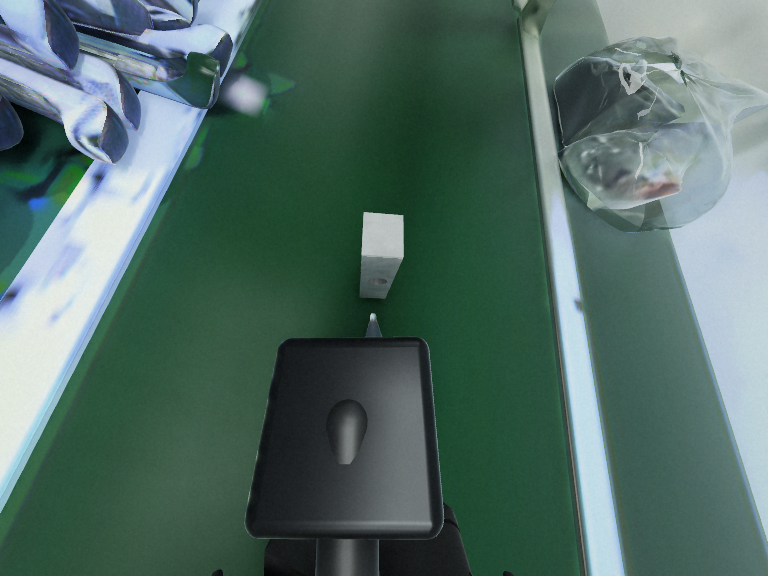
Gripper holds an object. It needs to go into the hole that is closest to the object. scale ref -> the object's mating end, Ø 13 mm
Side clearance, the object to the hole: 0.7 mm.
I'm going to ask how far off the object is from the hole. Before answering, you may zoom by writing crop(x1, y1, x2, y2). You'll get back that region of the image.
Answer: crop(310, 250, 410, 350)
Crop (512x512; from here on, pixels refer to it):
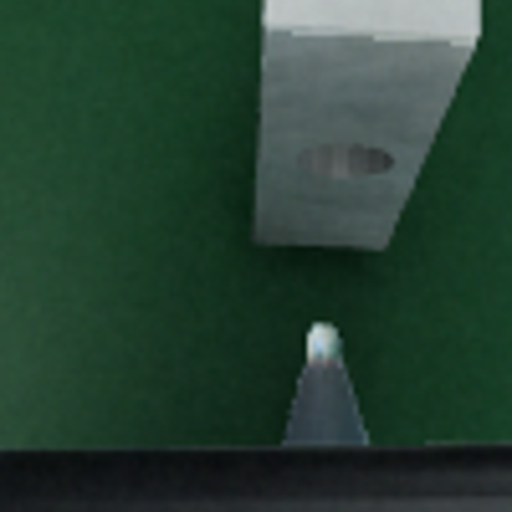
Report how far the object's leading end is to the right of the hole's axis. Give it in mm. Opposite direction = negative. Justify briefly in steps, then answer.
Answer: Leading end at (323, 325), hole at (344, 161)
Gap along the axis ≈ 23.7 mm
Pushed straight in, it lands at (328, 162)
Its miss has a component of 15.6 px left
Scale that way ≈ 7.03 px/mm
Offset = 15.6 / 7.03 = 2.2 mm
=> -2.2
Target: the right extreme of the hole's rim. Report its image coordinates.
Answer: (395, 162)
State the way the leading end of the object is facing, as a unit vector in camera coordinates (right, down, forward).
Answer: [-0.02, -0.99, 0.15]
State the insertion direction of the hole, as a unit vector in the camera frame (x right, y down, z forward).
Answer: [0.02, -0.95, 0.30]
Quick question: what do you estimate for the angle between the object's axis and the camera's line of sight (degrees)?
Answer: 87°
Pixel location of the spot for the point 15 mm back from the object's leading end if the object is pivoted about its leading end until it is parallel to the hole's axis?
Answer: (319, 436)
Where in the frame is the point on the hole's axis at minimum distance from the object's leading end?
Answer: (339, 325)
